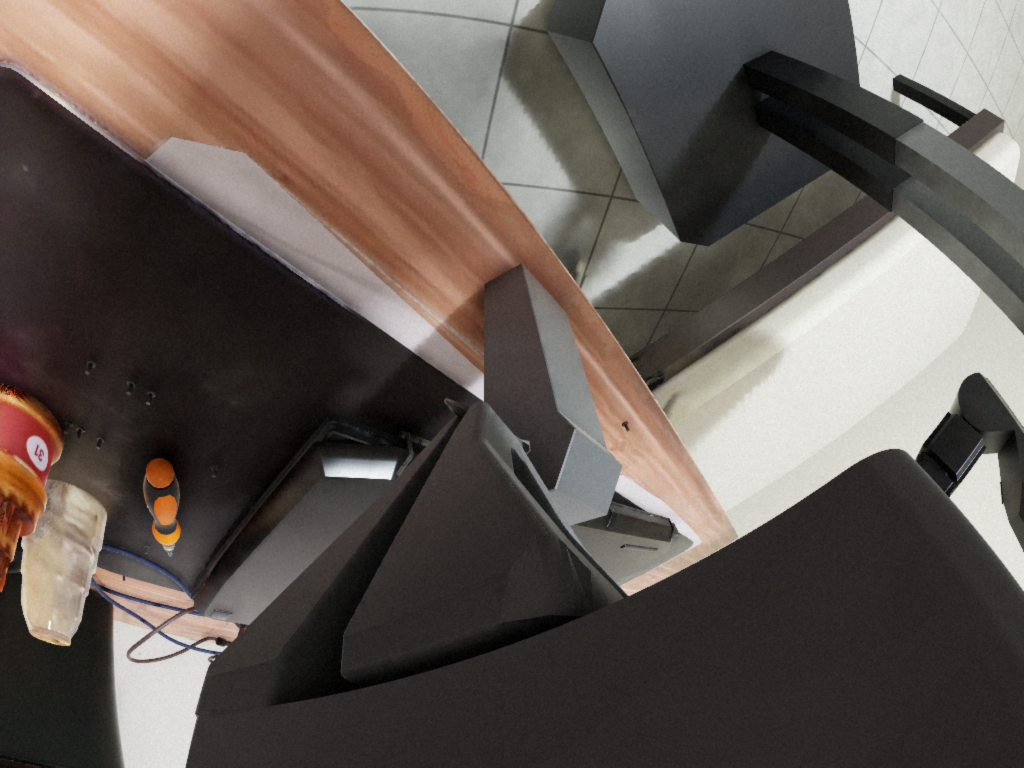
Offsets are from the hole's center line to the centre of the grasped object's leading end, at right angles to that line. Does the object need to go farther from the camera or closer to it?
Farther from the camera, by 2.5 mm.
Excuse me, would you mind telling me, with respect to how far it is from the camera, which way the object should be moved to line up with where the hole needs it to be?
Farther from the camera
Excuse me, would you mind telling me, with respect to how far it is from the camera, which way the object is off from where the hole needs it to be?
Too near the camera
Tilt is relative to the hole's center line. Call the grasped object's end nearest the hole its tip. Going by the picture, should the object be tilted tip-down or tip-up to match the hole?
tip-up
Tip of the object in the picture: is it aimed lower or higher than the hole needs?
lower
